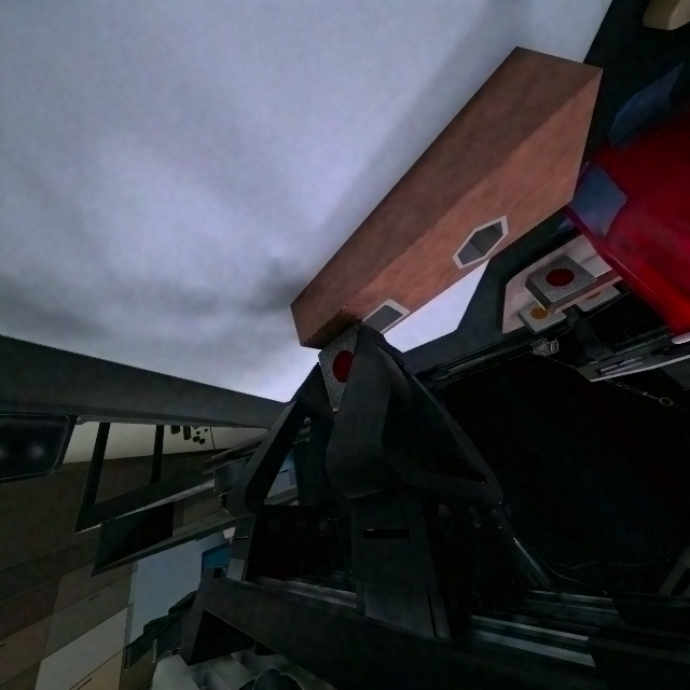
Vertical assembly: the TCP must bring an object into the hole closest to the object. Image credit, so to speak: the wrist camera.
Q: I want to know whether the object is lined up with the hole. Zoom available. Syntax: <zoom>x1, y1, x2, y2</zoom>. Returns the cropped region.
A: <zoom>270, 250, 440, 420</zoom>
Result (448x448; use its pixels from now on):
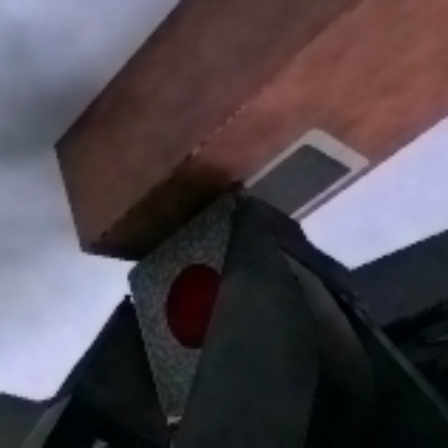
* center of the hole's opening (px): (268, 204)
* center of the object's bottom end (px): (200, 239)
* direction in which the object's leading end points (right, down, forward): [-0.33, -0.84, 0.42]
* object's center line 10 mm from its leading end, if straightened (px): (213, 273)

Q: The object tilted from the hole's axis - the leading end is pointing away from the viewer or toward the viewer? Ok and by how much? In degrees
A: 2° toward

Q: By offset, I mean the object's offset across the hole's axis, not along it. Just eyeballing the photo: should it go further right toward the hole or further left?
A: It should go further right.

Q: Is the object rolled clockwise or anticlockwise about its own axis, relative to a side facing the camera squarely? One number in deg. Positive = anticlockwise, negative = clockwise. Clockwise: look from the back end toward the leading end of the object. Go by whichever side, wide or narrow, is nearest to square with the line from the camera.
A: +33
